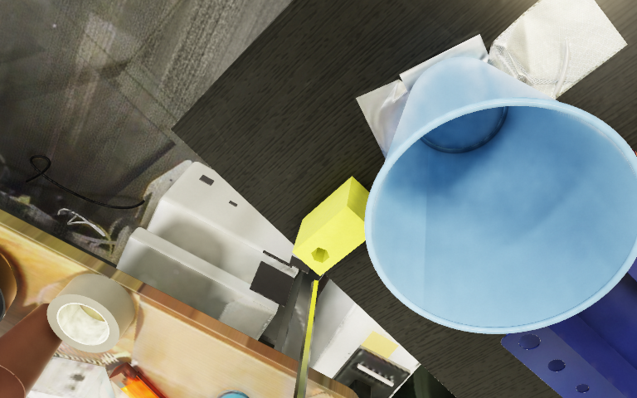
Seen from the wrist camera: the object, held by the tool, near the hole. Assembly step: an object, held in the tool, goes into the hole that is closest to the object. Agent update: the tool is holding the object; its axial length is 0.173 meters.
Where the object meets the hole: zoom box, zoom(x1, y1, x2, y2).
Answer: zoom(260, 230, 360, 330)
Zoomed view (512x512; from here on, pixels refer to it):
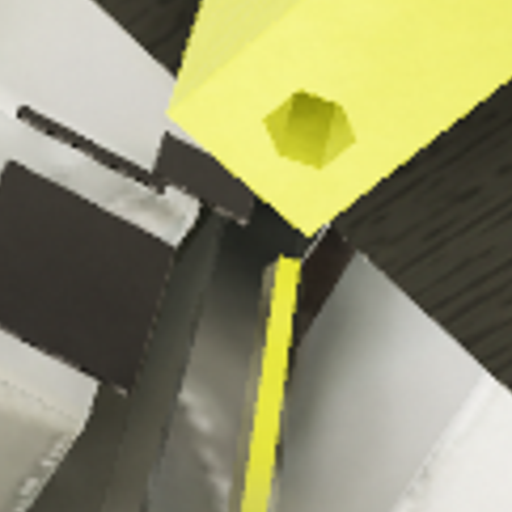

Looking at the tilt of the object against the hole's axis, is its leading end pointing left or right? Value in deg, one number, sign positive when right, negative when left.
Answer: -1

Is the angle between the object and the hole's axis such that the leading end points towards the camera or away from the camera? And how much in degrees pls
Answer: Away, 8°

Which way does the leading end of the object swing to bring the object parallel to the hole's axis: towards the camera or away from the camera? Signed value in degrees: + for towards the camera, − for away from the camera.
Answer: +8

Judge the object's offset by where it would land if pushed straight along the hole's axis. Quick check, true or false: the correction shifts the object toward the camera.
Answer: True

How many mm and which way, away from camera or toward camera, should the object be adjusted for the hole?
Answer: 8.6 mm toward the camera.

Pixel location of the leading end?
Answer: (285, 271)

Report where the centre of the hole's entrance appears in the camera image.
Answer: (309, 130)

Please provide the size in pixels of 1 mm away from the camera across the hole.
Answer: 7.1

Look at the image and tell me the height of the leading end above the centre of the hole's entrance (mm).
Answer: 15.5 mm

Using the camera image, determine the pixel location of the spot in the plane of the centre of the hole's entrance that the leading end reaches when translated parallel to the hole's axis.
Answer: (304, 191)
